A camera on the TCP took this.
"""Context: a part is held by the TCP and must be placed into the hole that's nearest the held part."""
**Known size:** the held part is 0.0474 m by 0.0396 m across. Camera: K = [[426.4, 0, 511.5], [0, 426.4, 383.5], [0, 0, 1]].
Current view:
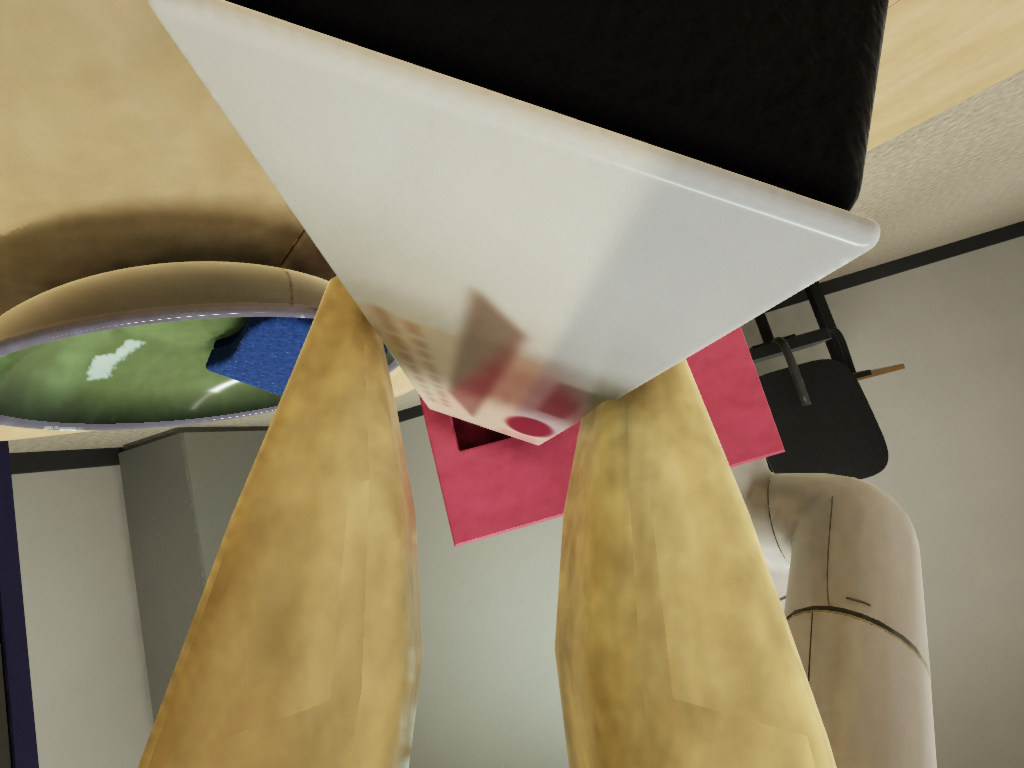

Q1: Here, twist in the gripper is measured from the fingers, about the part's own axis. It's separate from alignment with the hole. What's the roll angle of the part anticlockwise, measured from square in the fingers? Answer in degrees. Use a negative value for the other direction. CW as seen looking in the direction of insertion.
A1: -18

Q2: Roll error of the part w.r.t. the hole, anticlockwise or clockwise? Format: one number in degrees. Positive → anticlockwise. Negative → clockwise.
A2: -33

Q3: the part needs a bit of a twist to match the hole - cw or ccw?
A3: ccw

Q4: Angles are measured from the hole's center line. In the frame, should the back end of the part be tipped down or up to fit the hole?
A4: down

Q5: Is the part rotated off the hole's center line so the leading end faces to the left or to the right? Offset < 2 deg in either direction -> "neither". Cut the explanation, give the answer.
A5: neither

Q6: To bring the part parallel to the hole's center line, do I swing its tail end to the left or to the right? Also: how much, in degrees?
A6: 1 deg left

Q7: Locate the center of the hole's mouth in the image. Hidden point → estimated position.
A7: (505, 384)

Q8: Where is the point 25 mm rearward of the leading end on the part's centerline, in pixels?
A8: (502, 367)

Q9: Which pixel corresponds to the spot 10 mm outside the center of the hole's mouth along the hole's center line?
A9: (507, 380)

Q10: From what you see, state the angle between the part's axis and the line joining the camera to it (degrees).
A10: 13

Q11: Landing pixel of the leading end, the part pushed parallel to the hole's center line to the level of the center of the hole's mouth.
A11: (498, 384)

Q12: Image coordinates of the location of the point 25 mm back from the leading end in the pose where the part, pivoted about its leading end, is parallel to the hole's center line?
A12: (501, 371)

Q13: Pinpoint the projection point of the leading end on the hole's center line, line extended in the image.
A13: (506, 383)

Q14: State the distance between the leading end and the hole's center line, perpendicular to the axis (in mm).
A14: 3.0
